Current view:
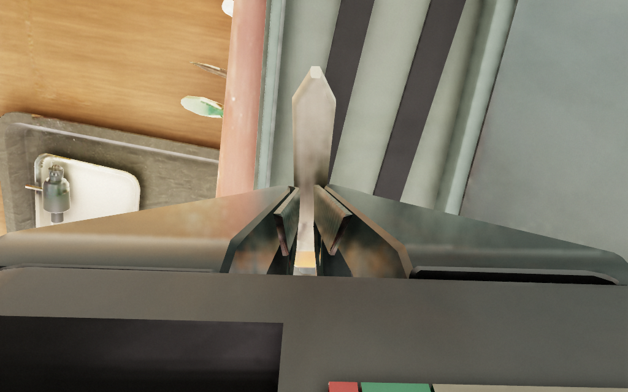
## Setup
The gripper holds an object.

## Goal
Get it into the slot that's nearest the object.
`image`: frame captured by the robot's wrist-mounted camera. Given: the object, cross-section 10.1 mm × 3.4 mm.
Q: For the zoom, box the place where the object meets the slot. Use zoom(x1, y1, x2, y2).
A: zoom(250, 200, 350, 300)
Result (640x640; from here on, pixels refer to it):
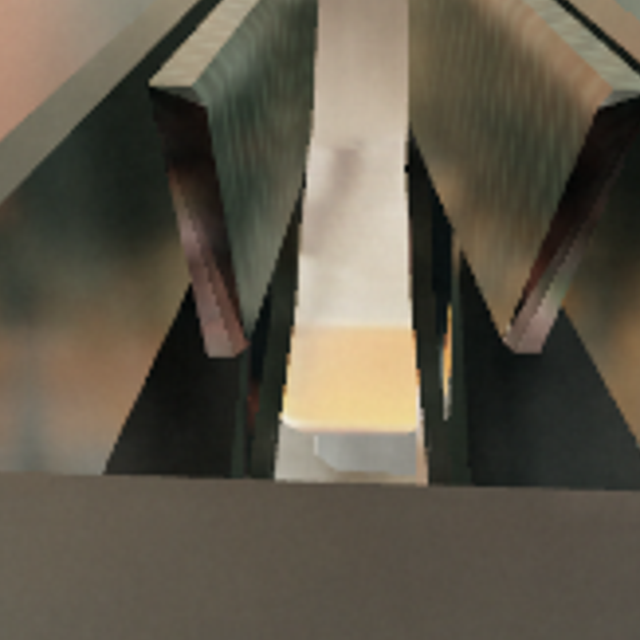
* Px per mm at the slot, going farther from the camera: 14.7
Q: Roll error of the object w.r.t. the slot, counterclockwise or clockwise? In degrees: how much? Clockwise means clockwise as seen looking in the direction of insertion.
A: Counterclockwise, 4°
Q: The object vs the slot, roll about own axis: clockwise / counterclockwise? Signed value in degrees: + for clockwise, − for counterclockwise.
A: -4
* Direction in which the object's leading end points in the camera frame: [-0.04, 0.55, 0.83]
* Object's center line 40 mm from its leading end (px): (375, 45)
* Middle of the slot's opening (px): (405, 442)
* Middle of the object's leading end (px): (356, 405)
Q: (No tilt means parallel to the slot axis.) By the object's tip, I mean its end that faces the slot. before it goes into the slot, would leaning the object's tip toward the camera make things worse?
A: no
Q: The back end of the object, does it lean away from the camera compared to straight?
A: No
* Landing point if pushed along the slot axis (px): (354, 447)
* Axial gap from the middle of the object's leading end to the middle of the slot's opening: 5.0 mm
